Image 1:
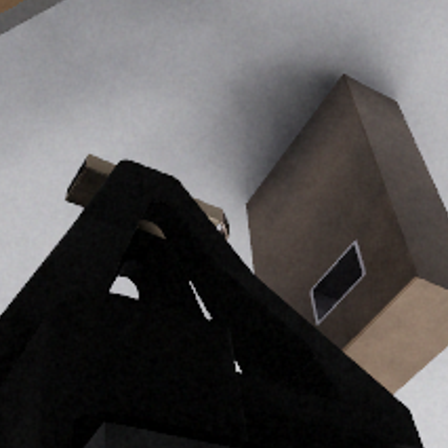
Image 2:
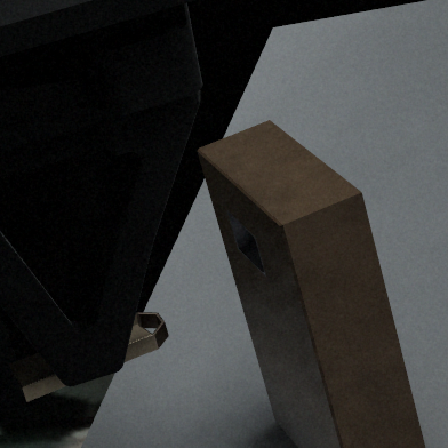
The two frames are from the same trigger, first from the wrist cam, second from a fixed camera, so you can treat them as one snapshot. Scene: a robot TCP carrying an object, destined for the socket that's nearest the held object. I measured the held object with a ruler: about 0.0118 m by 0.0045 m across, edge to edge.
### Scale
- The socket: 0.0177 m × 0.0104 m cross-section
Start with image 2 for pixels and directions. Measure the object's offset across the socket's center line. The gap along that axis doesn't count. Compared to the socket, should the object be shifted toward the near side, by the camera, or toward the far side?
Toward the far side, 1.3 mm.
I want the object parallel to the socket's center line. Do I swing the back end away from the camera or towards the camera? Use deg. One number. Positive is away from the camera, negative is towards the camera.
-1
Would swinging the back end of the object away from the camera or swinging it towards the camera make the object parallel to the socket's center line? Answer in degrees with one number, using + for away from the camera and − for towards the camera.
-1
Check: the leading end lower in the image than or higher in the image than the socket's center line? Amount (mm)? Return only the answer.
Lower, 10.4 mm
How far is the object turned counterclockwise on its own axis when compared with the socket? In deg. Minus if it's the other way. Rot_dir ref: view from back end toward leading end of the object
-4
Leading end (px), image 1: [224, 236]
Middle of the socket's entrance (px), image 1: [336, 282]
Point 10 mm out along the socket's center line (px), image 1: [301, 269]
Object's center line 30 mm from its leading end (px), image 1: [108, 189]
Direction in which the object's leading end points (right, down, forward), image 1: [0.85, 0.37, 0.37]
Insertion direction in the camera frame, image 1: [0.86, 0.36, 0.36]
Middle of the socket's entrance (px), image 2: [246, 243]
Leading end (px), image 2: [163, 324]
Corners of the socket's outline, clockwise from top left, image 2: [228, 212], [254, 237], [265, 274], [238, 248]
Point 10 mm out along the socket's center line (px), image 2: [209, 258]
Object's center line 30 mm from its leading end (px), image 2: [47, 371]
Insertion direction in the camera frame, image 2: [0.91, -0.37, 0.19]
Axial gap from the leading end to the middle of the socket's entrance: 26.7 mm
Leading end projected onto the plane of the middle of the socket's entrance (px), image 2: [264, 282]
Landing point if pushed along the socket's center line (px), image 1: [316, 273]
